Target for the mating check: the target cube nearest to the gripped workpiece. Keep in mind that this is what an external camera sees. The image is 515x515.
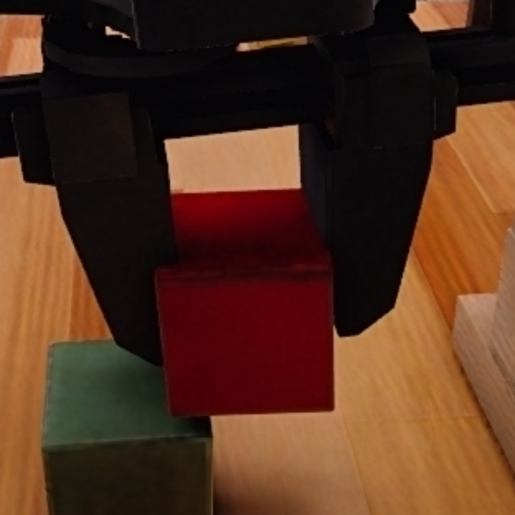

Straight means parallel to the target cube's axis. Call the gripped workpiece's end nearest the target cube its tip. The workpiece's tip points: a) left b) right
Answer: b
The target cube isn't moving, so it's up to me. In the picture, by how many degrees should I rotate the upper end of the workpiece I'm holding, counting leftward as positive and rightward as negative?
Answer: -3.8°
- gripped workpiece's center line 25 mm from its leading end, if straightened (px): (255, 249)
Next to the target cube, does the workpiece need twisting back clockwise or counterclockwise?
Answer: counterclockwise
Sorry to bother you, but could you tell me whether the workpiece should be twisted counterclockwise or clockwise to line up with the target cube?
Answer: Counterclockwise
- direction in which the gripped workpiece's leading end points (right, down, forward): [0.05, 0.87, 0.50]
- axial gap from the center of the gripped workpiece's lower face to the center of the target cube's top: 2.6 mm
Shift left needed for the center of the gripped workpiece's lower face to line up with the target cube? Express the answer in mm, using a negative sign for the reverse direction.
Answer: +23.1
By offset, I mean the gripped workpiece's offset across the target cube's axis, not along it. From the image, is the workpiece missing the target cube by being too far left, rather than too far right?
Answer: No
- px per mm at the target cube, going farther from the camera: 3.5
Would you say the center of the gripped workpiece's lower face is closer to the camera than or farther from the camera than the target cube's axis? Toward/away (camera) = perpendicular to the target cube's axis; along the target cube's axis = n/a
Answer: farther
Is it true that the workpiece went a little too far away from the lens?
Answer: Yes
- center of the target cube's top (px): (125, 384)
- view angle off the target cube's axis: 51.3°
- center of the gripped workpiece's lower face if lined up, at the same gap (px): (125, 373)
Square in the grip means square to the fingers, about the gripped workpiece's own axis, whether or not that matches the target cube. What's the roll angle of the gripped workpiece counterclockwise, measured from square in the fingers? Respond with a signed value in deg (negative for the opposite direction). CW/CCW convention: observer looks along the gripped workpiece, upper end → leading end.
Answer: -8.4
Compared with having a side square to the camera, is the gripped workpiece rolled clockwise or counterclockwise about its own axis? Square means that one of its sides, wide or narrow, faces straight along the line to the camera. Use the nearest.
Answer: clockwise
